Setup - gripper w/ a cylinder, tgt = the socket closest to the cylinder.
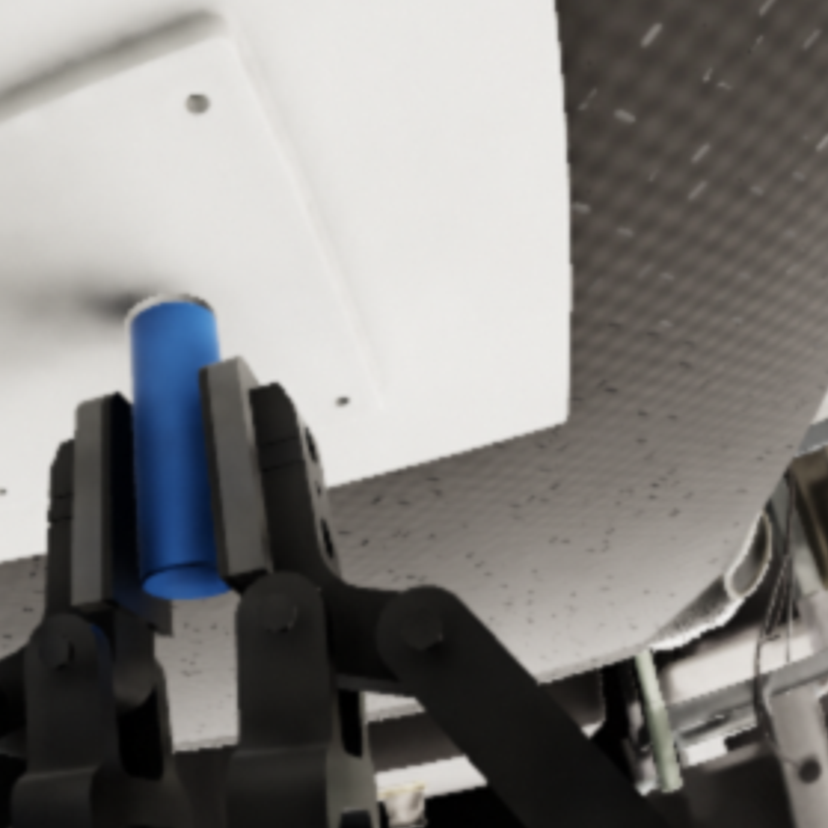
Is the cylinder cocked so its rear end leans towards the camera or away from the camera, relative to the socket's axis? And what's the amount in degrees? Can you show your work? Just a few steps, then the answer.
If it were straight, the cylinder would be seen about 53° from end-on
It's seen about 53° from end-on
Its rear end leans 53 - 53 = 0°
Answer: 0°
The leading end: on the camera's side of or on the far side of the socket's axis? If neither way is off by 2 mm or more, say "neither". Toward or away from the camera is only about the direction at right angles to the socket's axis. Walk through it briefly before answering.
Leading end at (173, 327), socket at (170, 323)
Gap along the axis ≈ 4.0 mm
Pushed straight in, it lands at (171, 310)
Its miss has a component of 12.9 px towards the camera
Scale that way ≈ 3.29 px/mm
Offset = 12.9 / 3.29 = 3.9 mm
Answer: Camera's side
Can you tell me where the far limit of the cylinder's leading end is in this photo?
(175, 352)
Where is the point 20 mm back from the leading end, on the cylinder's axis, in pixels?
(180, 421)
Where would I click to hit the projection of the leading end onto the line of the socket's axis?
(171, 340)
